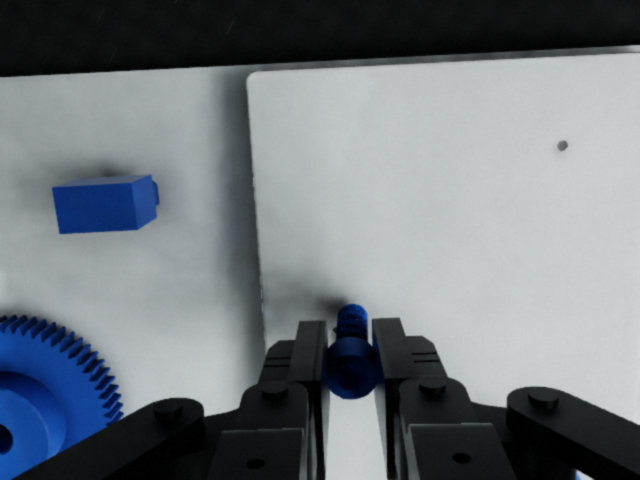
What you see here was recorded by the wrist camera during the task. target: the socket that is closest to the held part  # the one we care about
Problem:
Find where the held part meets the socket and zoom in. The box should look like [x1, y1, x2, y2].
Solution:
[280, 250, 430, 400]
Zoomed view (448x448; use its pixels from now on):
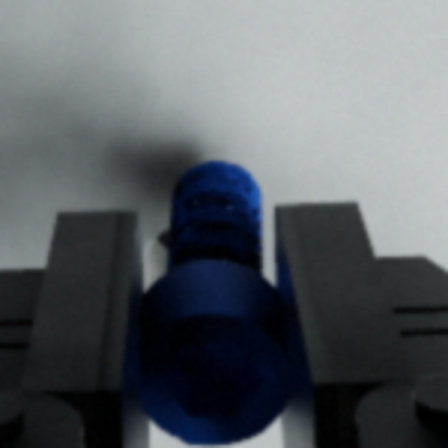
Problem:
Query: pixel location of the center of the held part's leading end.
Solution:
(216, 198)
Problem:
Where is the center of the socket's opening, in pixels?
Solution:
(190, 269)
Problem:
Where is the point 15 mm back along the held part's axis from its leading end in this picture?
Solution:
(214, 288)
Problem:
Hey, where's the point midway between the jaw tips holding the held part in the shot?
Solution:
(211, 350)
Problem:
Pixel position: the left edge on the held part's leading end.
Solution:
(171, 196)
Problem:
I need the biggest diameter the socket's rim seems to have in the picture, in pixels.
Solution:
95 px
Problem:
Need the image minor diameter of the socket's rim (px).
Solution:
87 px
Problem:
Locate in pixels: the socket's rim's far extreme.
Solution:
(187, 313)
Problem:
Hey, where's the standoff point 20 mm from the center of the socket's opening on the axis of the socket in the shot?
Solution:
(183, 362)
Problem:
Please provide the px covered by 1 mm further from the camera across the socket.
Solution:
9.8
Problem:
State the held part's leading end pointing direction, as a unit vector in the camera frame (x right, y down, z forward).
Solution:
[0.06, -0.40, 0.91]
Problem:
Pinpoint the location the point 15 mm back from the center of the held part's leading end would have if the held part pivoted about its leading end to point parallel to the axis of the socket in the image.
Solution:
(213, 261)
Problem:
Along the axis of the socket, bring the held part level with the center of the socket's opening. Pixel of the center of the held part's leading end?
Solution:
(217, 184)
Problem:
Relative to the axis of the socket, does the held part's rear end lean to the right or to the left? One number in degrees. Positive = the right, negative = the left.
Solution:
1
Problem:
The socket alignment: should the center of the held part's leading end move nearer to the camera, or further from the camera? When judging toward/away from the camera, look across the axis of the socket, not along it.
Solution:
further
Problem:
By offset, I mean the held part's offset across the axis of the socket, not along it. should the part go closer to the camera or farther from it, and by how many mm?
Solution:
farther from the camera, 8.8 mm
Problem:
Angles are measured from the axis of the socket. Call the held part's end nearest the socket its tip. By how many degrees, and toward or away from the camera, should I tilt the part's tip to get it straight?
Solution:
10 degrees, away from the camera.
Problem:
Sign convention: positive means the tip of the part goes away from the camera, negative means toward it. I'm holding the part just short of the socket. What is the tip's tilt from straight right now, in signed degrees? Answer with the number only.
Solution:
-10
